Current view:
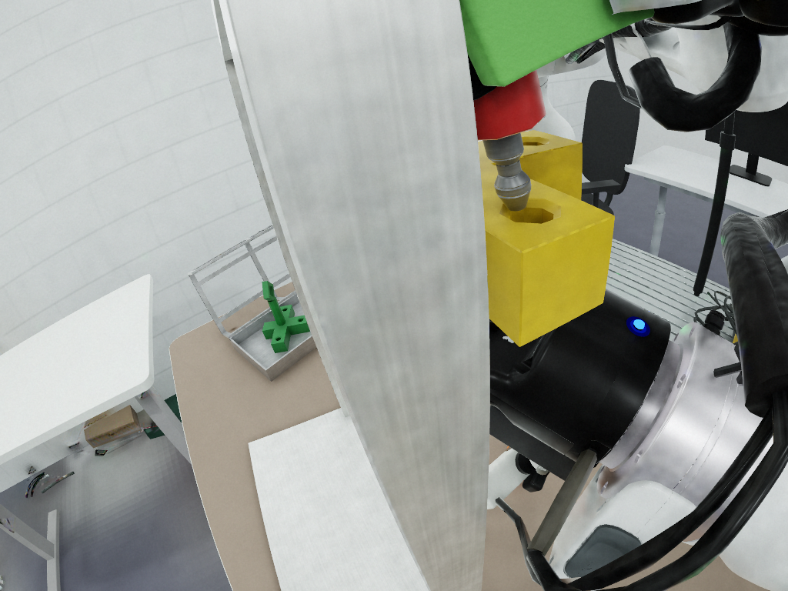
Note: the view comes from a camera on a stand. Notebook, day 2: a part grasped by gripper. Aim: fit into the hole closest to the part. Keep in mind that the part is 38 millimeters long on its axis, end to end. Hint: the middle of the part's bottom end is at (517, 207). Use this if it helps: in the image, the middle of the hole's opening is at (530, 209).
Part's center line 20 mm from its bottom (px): (494, 109)
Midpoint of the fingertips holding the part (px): (433, 21)
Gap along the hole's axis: 0.8 mm
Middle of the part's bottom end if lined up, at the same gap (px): (530, 206)
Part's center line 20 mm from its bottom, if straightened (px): (511, 105)
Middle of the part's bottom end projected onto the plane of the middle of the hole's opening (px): (517, 211)
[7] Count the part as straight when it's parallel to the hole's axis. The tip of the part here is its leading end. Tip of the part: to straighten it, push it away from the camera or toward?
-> Toward
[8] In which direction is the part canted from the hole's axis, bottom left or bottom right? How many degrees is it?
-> Right, 9 deg
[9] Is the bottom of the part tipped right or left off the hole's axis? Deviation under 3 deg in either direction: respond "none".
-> Right
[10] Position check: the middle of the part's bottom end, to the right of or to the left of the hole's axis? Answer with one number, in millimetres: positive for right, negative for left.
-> -2.7
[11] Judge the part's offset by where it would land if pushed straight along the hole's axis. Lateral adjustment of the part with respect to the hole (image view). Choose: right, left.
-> Right
